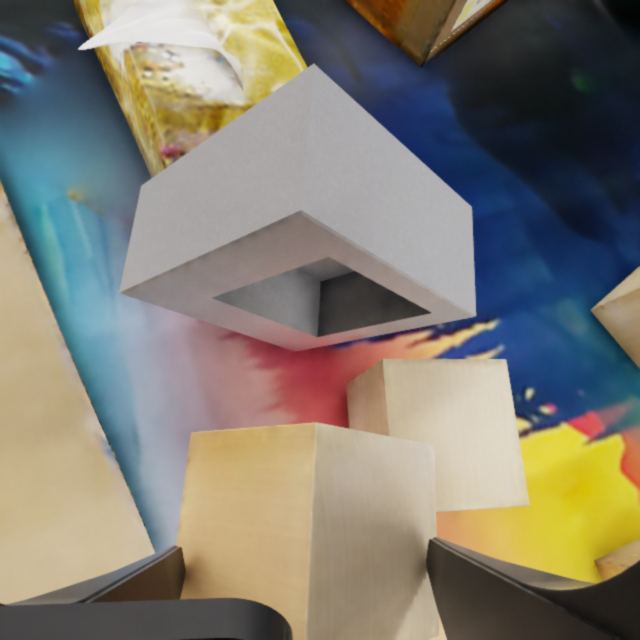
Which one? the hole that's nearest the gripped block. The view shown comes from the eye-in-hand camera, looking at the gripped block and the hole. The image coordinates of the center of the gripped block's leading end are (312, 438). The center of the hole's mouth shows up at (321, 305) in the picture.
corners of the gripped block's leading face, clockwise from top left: (190, 432), (316, 421), (434, 444), (310, 448)
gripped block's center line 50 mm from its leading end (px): (303, 604)
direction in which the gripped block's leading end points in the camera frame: [0.05, -0.94, 0.33]
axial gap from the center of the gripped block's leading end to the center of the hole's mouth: 51 mm
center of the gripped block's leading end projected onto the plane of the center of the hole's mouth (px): (321, 299)
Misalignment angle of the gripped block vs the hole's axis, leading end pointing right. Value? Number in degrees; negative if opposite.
-0.8
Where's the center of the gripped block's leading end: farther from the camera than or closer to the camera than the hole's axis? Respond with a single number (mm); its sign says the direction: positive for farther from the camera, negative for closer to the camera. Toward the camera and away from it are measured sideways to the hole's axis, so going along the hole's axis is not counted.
-6
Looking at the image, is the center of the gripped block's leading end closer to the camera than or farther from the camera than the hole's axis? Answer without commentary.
closer
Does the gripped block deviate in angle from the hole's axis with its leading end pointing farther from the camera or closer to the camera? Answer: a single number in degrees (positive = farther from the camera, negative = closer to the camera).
0.4
